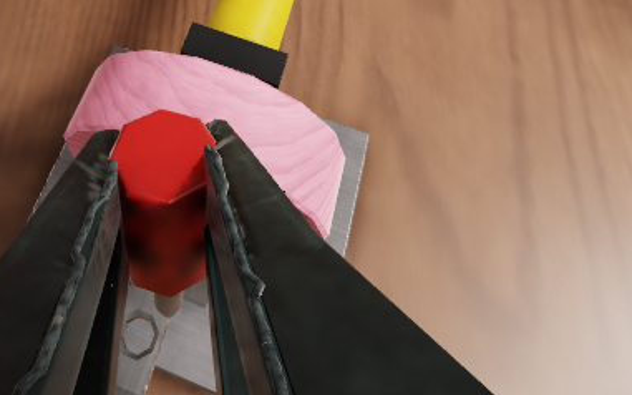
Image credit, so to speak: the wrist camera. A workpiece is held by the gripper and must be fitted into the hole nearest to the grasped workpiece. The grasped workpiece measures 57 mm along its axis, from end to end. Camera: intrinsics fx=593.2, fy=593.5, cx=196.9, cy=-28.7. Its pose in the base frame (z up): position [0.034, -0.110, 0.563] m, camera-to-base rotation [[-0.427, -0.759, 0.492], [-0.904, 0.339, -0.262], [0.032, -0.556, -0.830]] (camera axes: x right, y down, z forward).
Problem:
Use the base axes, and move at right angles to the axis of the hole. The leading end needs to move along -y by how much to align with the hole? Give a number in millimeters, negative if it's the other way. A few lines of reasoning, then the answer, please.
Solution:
Move right ≈ -7.0 mm, along [-0.43, -0.90, 0.00]
Move down in the image ≈ 3.2 mm, along [-0.90, 0.43, 0.00]
y: -7.0 × -0.9 + 3.2 × 0.43 = 7.7 mm
=> -7.7

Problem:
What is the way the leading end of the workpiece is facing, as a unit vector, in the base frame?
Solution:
[-0.25, 0.11, -0.96]

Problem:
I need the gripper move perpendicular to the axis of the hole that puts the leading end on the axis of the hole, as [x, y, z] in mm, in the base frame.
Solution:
[0.1, 7.7, 0.0]

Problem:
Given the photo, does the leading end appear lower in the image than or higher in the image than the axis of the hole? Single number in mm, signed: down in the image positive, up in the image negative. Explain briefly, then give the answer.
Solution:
Leading end at (168, 311), hole at (137, 334)
Gap along the axis ≈ 15.4 mm
Pushed straight in, it lands at (169, 317)
Its miss has a component of 16.8 px up in the image
Scale that way ≈ 5.24 px/mm
Offset = 16.8 / 5.24 = 3.2 mm
=> -3.2

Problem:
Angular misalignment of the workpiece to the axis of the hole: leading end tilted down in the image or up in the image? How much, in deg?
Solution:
Down, 16°

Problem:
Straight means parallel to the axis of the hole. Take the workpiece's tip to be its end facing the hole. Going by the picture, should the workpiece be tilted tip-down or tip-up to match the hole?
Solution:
tip-up
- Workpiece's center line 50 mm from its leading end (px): (165, 178)
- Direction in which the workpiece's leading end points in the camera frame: [-0.02, 0.76, 0.65]
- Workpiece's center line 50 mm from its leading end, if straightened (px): (165, 281)
